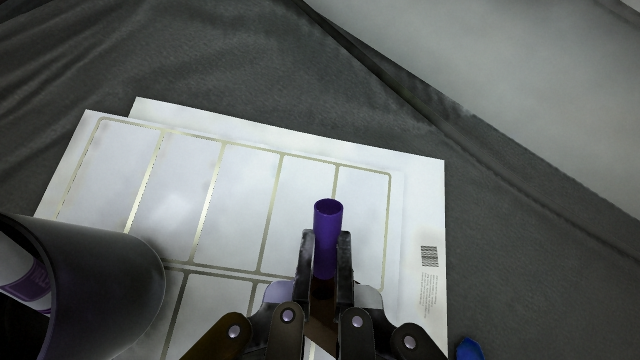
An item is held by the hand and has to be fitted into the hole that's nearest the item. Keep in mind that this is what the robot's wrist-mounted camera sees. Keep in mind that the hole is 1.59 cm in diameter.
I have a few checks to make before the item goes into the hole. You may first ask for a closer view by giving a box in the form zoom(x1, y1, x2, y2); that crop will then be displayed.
zoom(260, 180, 390, 310)
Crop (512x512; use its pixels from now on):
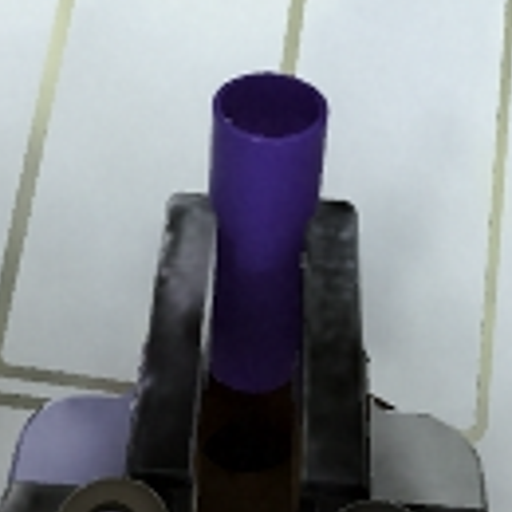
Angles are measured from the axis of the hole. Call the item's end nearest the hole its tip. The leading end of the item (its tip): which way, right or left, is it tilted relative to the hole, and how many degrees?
Left, 4°
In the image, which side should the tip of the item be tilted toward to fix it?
Right
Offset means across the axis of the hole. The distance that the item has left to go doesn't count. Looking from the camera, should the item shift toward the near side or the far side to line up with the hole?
Near side
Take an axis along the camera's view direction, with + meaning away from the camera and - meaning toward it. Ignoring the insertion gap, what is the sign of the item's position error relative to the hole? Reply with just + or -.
+
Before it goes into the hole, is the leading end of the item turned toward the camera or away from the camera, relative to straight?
toward
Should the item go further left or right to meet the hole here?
left
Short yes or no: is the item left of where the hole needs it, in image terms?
No
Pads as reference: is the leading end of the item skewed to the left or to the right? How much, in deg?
0°
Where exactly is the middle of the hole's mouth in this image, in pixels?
(248, 417)
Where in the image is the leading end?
(252, 350)
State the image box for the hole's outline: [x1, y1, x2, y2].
[191, 367, 305, 472]
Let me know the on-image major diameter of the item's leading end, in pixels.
102
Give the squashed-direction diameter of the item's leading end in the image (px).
82
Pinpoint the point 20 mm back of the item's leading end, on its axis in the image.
(259, 248)
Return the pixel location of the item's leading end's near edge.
(254, 393)
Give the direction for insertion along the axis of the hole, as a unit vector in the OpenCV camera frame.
[0.03, 0.81, 0.59]
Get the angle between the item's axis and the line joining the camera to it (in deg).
40
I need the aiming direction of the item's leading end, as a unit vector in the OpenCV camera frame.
[-0.04, 0.86, 0.51]
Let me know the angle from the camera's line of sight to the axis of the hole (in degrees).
31
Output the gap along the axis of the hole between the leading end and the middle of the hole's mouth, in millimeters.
3.8
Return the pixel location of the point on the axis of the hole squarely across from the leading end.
(247, 402)
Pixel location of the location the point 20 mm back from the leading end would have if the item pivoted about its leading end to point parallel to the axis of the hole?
(249, 260)
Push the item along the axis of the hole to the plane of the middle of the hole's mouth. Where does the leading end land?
(252, 366)
